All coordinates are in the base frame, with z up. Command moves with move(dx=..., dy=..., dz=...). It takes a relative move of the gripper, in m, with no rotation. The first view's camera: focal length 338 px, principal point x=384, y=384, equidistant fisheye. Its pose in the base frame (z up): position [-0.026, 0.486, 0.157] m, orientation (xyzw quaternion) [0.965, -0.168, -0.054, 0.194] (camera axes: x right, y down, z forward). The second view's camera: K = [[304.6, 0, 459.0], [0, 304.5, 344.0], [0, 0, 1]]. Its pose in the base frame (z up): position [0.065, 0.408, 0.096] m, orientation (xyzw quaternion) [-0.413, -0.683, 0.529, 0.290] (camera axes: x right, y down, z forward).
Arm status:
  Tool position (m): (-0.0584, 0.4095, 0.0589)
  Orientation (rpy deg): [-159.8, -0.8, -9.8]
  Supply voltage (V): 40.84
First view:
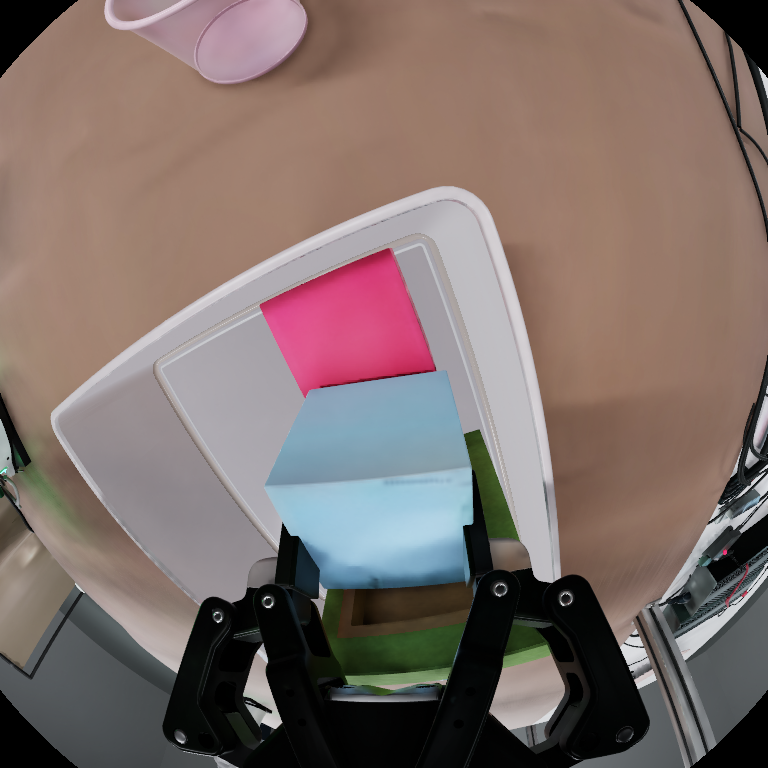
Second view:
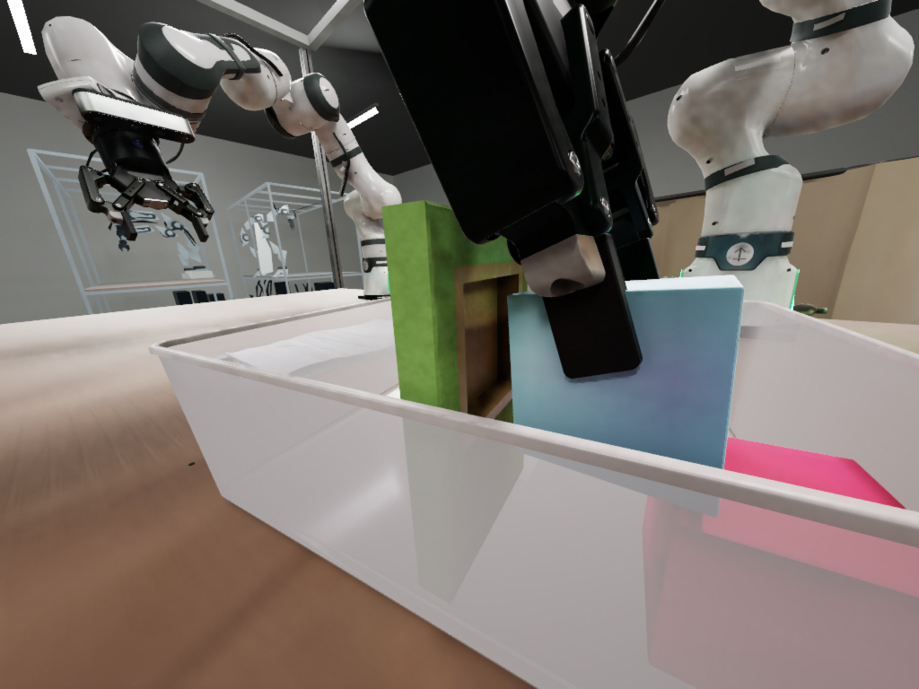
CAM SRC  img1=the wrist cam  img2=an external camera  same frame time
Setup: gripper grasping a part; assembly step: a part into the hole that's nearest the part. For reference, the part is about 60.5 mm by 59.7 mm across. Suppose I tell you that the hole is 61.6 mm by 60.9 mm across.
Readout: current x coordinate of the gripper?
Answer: -0.0584
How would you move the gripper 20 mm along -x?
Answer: move(dx=-0.0200, dy=0.0000, dz=0.0000)
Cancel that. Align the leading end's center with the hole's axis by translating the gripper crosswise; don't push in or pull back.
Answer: move(dx=0.0015, dy=0.0000, dz=0.0040)
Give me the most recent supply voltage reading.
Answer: 40.84 V
